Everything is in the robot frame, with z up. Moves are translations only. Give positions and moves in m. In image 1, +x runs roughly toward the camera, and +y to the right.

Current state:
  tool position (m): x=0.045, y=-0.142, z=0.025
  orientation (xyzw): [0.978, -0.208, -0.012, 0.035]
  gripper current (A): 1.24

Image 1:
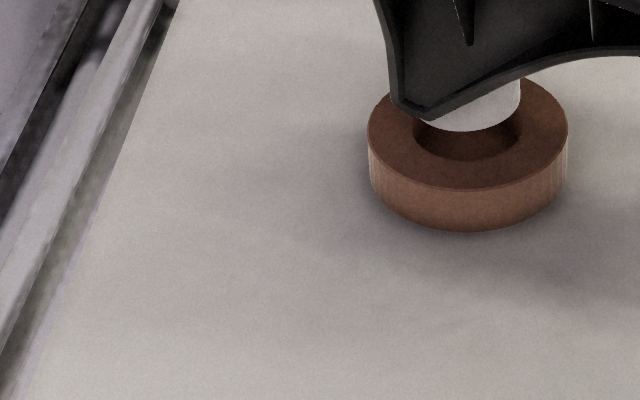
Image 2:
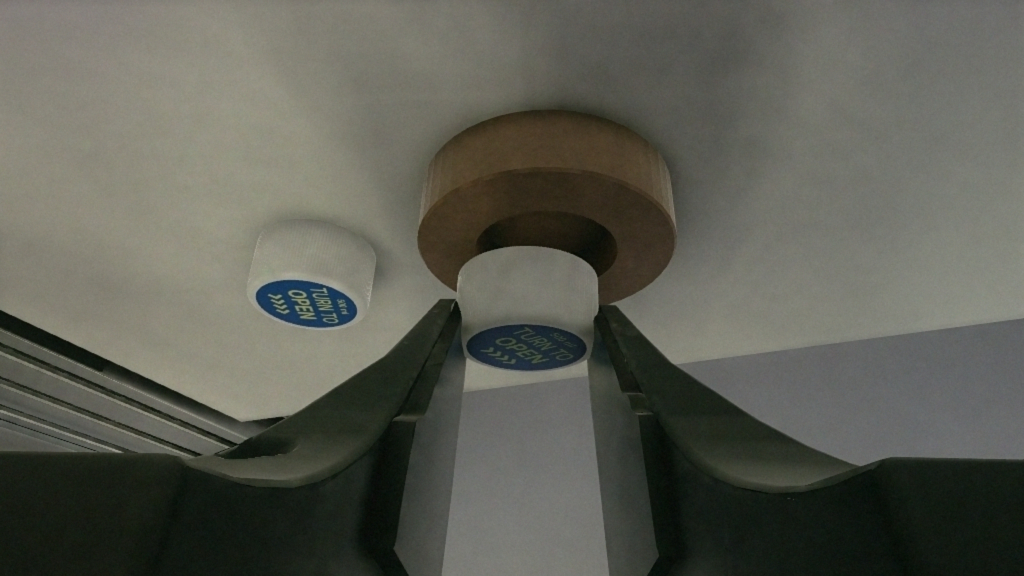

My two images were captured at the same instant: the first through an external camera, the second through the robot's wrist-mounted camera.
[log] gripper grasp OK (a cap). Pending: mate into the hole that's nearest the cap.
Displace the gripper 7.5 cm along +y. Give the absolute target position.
x=0.045, y=-0.067, z=0.025

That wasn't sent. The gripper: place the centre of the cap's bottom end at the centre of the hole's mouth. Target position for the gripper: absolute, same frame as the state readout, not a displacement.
x=0.049, y=-0.142, z=0.019
